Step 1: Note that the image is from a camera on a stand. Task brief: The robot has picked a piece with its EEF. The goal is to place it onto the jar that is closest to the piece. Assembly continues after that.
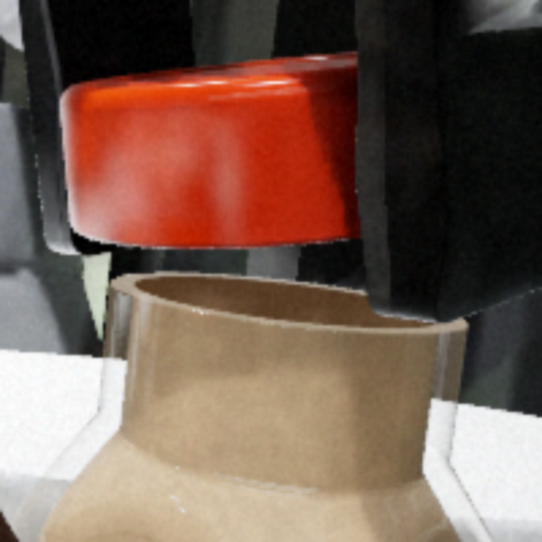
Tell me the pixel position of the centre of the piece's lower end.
(272, 207)
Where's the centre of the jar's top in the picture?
(283, 297)
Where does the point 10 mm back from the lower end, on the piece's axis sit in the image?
(266, 115)
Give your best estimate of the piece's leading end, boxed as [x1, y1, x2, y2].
[70, 176, 487, 250]
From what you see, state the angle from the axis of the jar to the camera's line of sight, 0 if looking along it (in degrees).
83 degrees
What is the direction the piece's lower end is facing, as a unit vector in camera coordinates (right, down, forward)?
[0.10, 0.98, 0.19]
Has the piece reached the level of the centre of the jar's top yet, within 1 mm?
no
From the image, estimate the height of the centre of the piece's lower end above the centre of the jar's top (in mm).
9.6 mm
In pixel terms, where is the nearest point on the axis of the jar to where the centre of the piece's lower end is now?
(293, 210)
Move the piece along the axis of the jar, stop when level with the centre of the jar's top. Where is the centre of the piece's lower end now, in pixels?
(262, 294)
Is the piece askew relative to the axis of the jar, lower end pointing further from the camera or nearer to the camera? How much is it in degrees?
further, 7 degrees
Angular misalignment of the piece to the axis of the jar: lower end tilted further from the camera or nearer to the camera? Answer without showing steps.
further
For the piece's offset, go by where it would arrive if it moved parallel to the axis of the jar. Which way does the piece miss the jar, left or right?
left
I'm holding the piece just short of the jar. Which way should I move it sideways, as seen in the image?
Right.
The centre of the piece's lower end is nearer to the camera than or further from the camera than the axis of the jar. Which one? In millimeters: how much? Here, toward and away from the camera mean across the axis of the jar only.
Unclear from this view: probably between 2.0 mm nearer and 8.0 mm further. I'd look again from closer, or from another side.
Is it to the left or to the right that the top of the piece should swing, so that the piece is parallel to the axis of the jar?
right
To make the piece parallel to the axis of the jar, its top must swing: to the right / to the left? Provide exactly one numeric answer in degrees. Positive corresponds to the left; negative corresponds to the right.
-10
